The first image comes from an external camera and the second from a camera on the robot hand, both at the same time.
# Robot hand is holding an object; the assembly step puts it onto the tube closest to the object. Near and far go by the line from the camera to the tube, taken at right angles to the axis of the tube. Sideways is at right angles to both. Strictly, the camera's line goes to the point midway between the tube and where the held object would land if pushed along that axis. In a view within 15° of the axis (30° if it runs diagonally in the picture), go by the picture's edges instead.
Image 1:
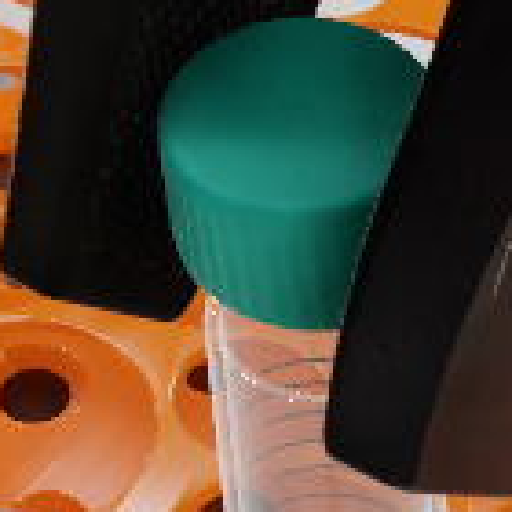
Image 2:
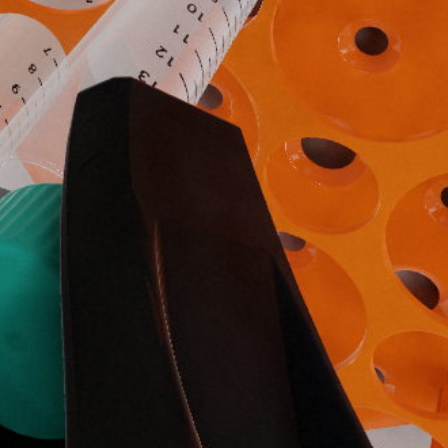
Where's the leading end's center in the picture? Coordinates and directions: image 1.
[316, 215]
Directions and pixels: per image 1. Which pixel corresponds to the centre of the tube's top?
[320, 319]
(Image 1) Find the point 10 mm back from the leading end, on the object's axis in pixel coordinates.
[297, 122]
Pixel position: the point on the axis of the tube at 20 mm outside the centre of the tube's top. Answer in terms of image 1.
[305, 98]
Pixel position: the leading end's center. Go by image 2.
[72, 282]
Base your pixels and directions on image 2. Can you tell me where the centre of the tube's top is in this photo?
[30, 221]
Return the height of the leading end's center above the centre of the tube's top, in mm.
4 mm
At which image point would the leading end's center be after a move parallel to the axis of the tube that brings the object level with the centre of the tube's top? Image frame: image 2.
[86, 258]
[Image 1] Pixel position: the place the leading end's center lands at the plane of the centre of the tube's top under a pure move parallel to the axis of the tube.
[319, 254]
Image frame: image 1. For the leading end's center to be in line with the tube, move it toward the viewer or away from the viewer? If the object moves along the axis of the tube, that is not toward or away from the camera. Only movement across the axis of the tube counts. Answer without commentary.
Toward
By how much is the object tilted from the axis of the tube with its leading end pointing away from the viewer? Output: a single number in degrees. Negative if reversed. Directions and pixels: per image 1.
8
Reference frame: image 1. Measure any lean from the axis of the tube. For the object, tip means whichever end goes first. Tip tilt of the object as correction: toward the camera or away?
As correction, the tip should be tilted 8° toward the camera.
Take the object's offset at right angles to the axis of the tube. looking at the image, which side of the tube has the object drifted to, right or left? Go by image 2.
right
